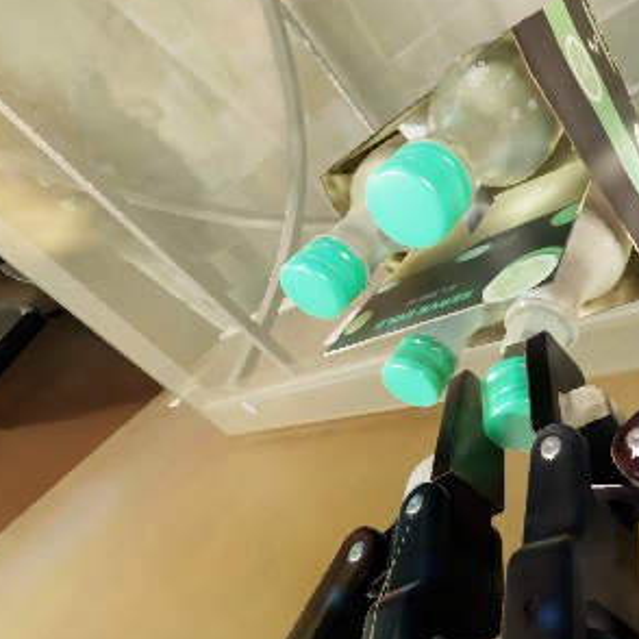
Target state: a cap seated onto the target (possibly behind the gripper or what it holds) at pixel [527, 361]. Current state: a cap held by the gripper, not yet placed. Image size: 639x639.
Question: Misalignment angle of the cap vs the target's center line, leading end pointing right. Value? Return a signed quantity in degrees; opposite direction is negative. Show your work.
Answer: Leading end at [521, 382]
10 mm back along its center line: [524, 408]
If it were straight, that would be at [511, 407]
The difference has a component of 12.6 px right
At about 3.36 px/mm, that's 12.6 / 3.36 = 3.8 mm
Its tail end leans asin(3.8 / 10) = 22° that way, so its leading end points left
Answer: -22
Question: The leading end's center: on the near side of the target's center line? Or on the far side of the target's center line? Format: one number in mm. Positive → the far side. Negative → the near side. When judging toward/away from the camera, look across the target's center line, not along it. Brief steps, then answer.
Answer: Leading end at [521, 382], target at [527, 361]
Gap along the axis ≈ 6.9 mm
Pushed straight on, it lands at [527, 366]
Its miss has a component of 5.0 px to the far side
Scale that way ≈ 1.96 px/mm
Offset = 5.0 / 1.96 = 2.6 mm
Answer: 2.6
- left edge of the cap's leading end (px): [481, 378]
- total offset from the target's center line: 2.6 mm
